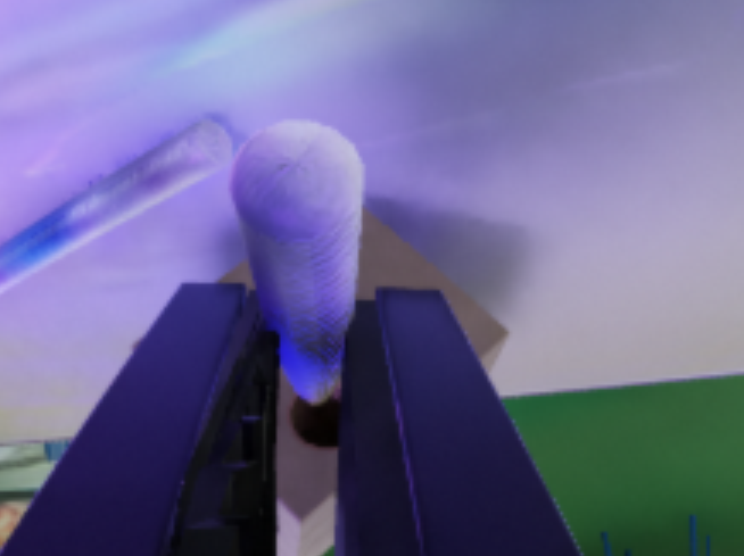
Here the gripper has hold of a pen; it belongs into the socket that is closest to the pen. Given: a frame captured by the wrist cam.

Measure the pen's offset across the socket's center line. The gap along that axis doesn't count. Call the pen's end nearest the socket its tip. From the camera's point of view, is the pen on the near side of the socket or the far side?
The near side.
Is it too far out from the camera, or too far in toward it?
Too far in toward the camera, 1.0 mm.
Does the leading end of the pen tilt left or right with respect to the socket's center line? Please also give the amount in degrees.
2° right
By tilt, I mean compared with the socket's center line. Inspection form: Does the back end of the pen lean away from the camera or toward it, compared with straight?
The back end leans 13° toward the camera.
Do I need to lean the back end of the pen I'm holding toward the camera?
No.
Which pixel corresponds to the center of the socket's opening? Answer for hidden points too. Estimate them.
(325, 415)
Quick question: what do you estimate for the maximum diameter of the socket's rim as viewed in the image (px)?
70
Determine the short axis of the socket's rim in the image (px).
63
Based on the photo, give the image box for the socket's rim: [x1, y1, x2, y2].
[290, 384, 360, 447]
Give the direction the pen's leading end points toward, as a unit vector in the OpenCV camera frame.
[0.02, 0.20, 0.98]
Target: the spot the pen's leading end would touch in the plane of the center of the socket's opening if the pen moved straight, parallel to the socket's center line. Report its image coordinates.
(313, 420)
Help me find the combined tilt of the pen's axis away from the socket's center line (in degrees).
13
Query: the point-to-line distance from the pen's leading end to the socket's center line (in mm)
1.9
